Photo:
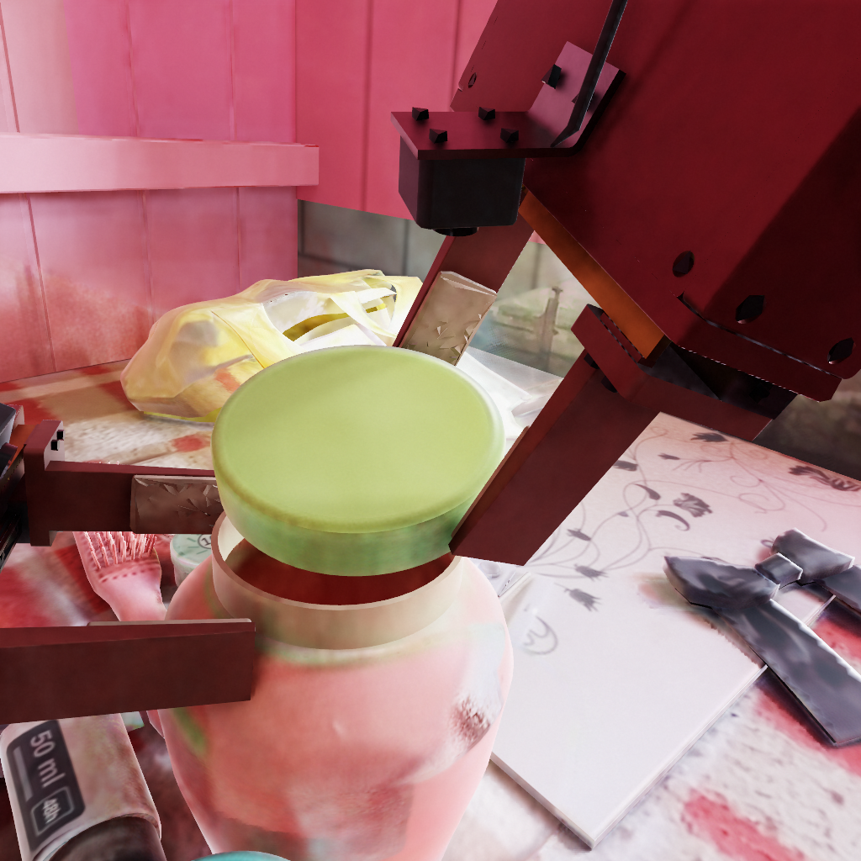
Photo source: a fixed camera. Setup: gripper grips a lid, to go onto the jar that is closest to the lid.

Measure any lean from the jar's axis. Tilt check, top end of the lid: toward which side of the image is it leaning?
Left
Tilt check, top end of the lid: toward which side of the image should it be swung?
Right
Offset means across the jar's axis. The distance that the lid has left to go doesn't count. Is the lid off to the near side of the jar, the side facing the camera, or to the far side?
far
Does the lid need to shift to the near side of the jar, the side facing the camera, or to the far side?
near
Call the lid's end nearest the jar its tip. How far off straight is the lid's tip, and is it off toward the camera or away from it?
16°, away from the camera
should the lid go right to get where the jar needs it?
no
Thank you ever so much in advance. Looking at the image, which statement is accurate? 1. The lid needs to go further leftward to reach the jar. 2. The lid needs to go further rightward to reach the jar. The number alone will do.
1
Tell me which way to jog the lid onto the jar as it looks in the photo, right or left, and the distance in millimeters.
Left, 6 millimeters
